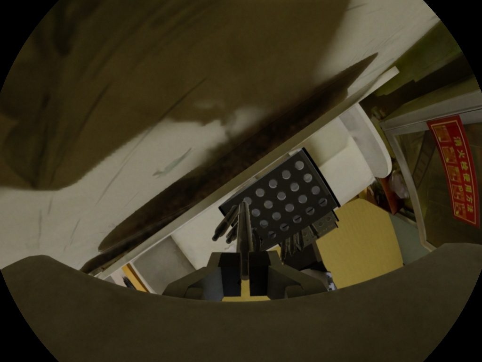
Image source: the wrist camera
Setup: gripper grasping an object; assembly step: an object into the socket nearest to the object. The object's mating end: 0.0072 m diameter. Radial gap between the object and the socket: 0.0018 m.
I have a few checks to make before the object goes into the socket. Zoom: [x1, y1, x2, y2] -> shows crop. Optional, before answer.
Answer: [200, 150, 300, 250]
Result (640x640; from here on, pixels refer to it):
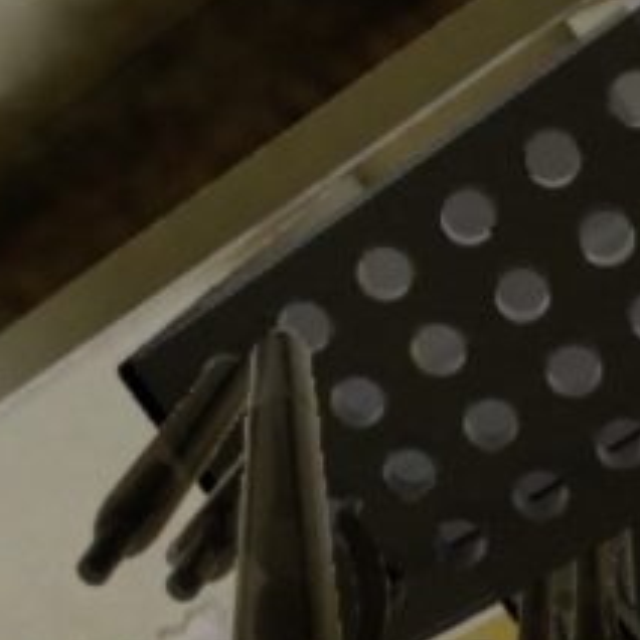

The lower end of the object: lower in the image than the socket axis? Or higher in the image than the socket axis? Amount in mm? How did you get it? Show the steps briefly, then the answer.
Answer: Leading end at (280,334), socket at (303,328)
Gap along the axis ≈ 15.7 mm
Pushed straight in, it lands at (296,316)
Its miss has a component of 11.4 px up in the image
Scale that way ≈ 4.71 px/mm
Offset = 11.4 / 4.71 = 2.4 mm
Answer: 2.4 mm higher

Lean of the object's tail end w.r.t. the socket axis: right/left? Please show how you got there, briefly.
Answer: Leading end at (280,334)
50 mm back along its center line: (282,419)
If it were straight, that would be at (211,413)
The difference has a component of 68.7 px right
At about 6.49 px/mm, that's 68.7 / 6.49 = 10.6 mm
Its tail end leans asin(10.6 / 50) = 12° that way, so its leading end points left
Answer: right

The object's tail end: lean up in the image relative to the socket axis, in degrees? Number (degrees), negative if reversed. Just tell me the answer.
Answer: -1

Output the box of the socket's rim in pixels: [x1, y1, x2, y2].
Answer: [277, 302, 330, 353]

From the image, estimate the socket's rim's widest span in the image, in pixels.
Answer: 53

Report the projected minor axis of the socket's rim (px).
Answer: 50

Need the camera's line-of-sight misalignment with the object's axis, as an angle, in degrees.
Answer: 15

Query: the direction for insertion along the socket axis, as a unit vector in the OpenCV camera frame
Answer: [0.22, -0.13, 0.97]

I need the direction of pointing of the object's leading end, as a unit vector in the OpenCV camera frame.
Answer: [0.01, -0.14, 0.99]

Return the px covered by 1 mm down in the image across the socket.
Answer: 4.7

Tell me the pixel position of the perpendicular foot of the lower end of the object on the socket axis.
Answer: (288,347)
